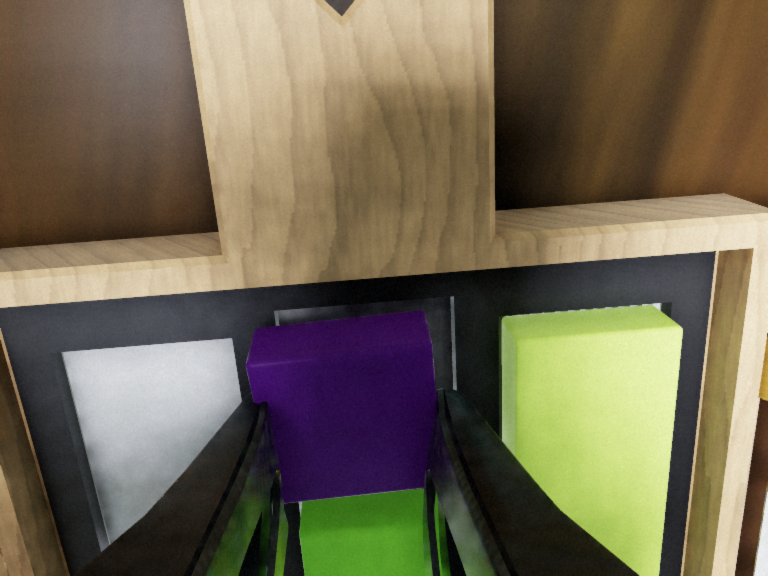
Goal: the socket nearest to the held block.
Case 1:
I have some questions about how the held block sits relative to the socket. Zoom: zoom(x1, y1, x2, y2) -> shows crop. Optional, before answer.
zoom(140, 146, 570, 576)
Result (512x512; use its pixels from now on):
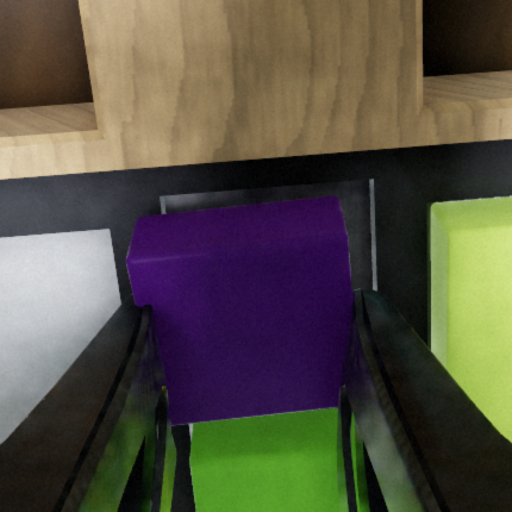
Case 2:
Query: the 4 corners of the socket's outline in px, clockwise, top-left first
(158,195), (374,178), (380,363), (182,381)
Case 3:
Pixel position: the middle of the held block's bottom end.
(249,288)
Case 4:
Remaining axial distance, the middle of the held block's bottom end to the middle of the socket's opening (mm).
2 mm
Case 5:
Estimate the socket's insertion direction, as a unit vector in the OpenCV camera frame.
[-0.06, -0.32, 0.94]
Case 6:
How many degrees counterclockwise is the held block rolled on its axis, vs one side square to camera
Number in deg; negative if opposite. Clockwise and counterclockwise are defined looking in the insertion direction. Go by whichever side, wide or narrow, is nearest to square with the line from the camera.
7
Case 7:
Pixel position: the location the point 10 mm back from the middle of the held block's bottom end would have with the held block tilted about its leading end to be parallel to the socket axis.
(249,324)
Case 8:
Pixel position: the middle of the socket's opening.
(274,283)
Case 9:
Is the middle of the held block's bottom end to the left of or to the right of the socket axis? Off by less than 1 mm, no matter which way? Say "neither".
left
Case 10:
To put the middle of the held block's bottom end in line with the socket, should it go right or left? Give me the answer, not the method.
right
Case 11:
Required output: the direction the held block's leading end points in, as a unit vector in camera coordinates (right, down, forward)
[-0.05, -0.43, 0.90]
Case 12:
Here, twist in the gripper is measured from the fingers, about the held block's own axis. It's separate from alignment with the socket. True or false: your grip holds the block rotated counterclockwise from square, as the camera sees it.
True
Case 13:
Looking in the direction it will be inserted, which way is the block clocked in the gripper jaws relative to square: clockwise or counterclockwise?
Counterclockwise
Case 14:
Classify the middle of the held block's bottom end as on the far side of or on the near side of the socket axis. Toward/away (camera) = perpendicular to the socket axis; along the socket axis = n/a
near side
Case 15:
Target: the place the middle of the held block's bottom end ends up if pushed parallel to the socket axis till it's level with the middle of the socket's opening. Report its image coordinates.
(249,281)
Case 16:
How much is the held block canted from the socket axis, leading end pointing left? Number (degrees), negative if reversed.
-1
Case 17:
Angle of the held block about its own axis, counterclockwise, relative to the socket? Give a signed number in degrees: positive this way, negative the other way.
2
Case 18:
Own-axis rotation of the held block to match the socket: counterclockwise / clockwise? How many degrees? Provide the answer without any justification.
clockwise, 2°
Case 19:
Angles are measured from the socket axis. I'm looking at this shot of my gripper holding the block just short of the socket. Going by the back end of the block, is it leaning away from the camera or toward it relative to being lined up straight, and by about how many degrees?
Away from the camera, 7°
